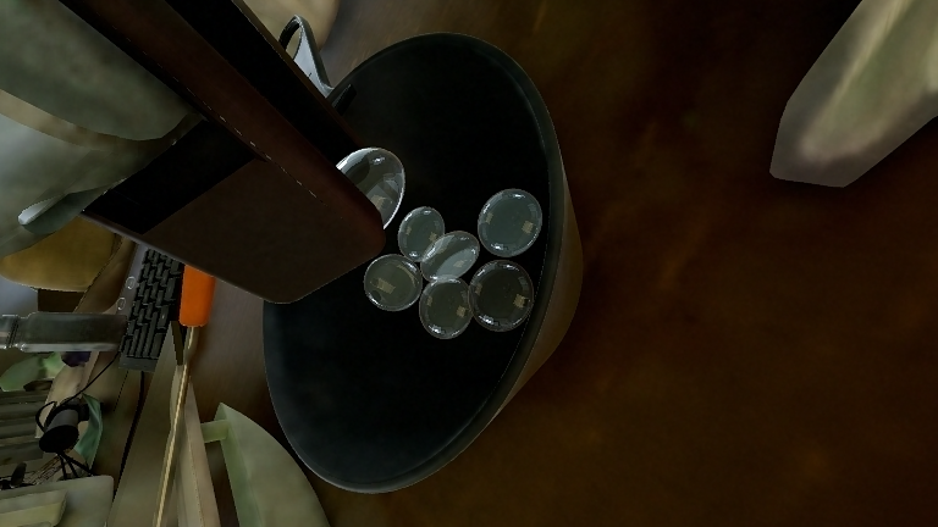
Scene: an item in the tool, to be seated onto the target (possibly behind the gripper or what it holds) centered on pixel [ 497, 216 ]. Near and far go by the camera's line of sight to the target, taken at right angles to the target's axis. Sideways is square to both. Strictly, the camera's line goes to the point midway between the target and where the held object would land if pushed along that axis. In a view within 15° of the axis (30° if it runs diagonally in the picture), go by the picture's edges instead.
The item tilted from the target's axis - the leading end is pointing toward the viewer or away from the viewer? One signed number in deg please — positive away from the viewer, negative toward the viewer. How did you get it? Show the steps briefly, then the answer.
If it were straight, the item would be seen about 57° from end-on
It's seen about 62° from end-on
Its back end leans 62 - 57 = 5° away from the viewer, so its leading end points toward the viewer
=> -5
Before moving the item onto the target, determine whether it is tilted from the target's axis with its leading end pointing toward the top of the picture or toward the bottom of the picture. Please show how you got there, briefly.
Leading end at (376, 206)
10 mm back along its center line: (328, 176)
If it were straight, that would be at (325, 186)
The difference has a component of 10.2 px toward the top of the picture
At about 6.11 px/mm, that's 10.2 / 6.11 = 1.7 mm
Its back end leans asin(1.7 / 10) = 10° that way, so its leading end points toward the bottom of the picture
=> down
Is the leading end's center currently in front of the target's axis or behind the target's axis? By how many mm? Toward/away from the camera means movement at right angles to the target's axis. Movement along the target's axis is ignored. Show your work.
Leading end at (376, 206), target at (497, 216)
Gap along the axis ≈ 32.8 mm
Pushed straight on, it lands at (477, 247)
Its miss has a component of 4.9 px away from the viewer
Scale that way ≈ 2.99 px/mm
Offset = 4.9 / 2.99 = 1.6 mm
=> 1.6 mm behind
